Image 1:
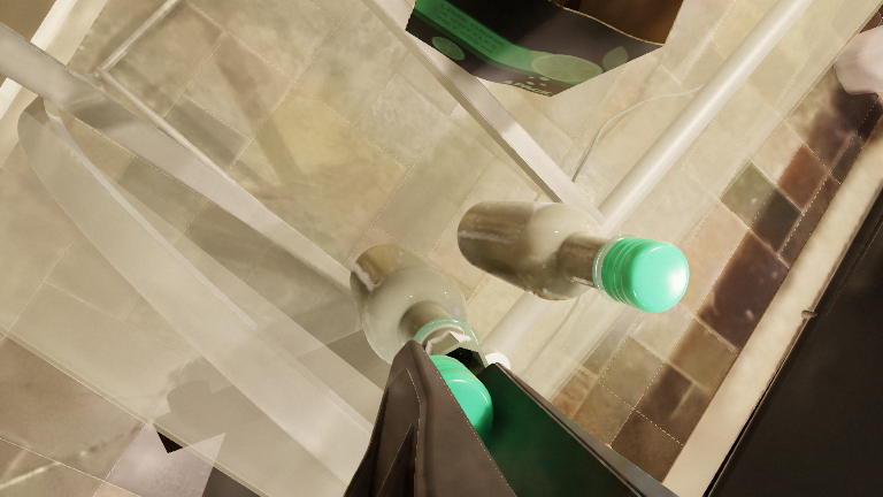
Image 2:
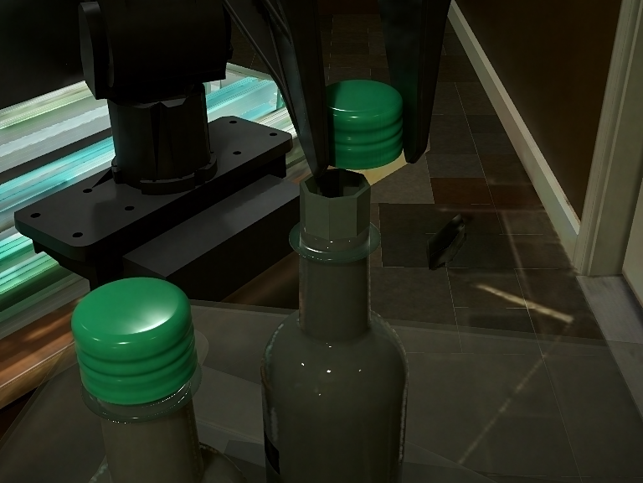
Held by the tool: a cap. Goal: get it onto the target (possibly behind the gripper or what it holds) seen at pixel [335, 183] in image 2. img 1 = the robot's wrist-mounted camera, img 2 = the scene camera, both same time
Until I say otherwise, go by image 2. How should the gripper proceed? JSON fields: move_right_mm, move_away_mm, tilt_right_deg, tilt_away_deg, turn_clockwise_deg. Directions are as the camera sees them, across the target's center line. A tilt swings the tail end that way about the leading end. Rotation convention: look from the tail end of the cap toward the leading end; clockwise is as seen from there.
{"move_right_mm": -6.4, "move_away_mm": -8.9, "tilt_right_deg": 2, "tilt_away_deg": 3, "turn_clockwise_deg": 0}
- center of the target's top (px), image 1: (460, 373)
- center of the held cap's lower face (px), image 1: (433, 396)
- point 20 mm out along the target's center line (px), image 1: (482, 401)
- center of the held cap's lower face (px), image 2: (357, 148)
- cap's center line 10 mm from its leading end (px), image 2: (357, 117)
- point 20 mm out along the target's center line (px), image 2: (335, 117)
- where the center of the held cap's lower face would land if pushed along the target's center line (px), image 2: (357, 170)
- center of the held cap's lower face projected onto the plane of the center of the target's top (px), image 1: (428, 387)

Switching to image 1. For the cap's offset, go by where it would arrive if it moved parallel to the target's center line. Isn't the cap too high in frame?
No

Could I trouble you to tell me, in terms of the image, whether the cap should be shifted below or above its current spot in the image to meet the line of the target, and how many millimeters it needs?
Above, 3.6 mm
